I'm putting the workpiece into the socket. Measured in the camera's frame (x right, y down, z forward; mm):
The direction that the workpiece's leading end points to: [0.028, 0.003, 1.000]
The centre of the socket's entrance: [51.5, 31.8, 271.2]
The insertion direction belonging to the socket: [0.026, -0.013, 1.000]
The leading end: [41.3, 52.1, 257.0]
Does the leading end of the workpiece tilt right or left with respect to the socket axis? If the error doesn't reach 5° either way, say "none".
none
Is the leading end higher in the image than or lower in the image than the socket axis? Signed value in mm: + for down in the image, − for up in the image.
20.1
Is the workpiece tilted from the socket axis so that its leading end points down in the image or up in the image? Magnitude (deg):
Down, 0.9°
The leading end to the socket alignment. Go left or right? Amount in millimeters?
Right, 9.8 mm
